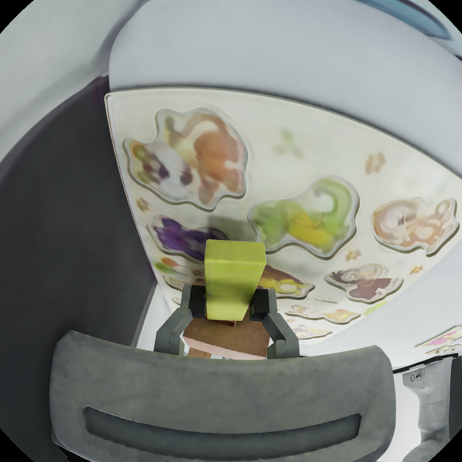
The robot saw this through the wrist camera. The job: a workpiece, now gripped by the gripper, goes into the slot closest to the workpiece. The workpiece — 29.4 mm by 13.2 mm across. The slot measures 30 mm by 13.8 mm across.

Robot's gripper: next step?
Turn the workpiece 13 degrees clockwise, as seen from its rear end. Move the workpiece 4.2 mm left and 1.6 mm to the near side. Then slide it straight in.
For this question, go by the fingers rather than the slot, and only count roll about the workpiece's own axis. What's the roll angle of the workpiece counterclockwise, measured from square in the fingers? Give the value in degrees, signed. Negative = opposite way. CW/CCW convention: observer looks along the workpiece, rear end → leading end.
1
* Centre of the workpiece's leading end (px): (225, 313)
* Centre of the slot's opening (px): (219, 315)
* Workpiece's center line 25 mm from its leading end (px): (227, 302)
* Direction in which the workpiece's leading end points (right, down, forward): [-0.08, 0.67, 0.74]
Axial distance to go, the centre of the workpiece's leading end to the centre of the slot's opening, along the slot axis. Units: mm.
Hard to tell from this far: probably 0 to 10 mm. A closer look would help.
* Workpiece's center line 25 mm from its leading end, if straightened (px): (227, 302)
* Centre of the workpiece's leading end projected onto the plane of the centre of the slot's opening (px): (224, 314)
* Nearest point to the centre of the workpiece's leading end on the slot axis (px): (219, 314)
